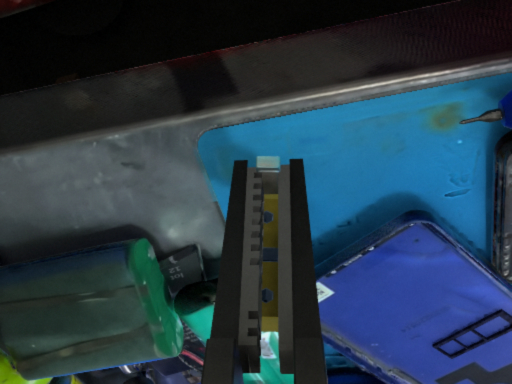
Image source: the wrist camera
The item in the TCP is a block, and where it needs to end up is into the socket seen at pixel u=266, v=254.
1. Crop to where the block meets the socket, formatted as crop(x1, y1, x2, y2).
crop(190, 130, 350, 290)
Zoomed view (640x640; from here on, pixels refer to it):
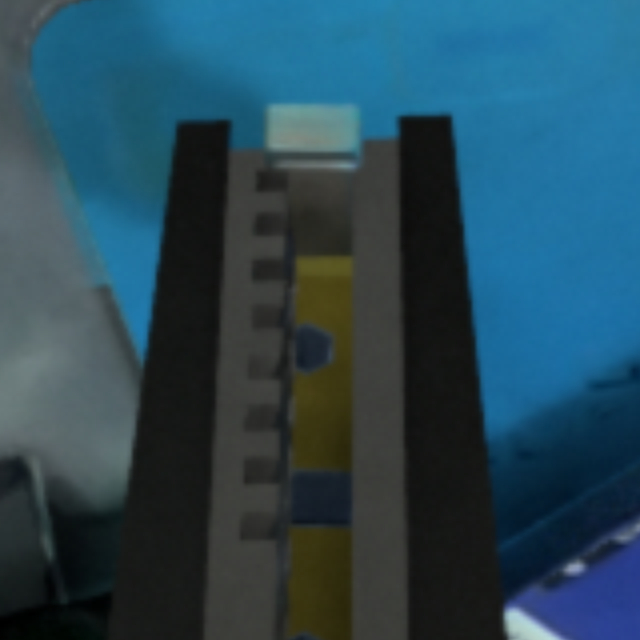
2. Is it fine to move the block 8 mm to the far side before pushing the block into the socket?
No. That move goes the wrong way. Shift the block 8 mm to the near side. Then push it straight in.
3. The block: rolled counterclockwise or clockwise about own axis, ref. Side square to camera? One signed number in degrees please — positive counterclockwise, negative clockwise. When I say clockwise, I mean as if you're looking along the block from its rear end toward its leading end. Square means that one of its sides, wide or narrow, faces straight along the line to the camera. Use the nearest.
+1
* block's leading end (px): x=320, y=239
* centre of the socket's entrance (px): x=305, y=498
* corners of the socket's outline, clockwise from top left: x=256, y=471, x=354, y=473, x=355, y=525, x=255, y=523
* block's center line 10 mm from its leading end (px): x=322, y=151
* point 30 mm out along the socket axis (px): x=317, y=273
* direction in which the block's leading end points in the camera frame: [0.00, 0.57, 0.82]
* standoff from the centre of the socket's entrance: 22 mm
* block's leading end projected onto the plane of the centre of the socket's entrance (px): x=310, y=402
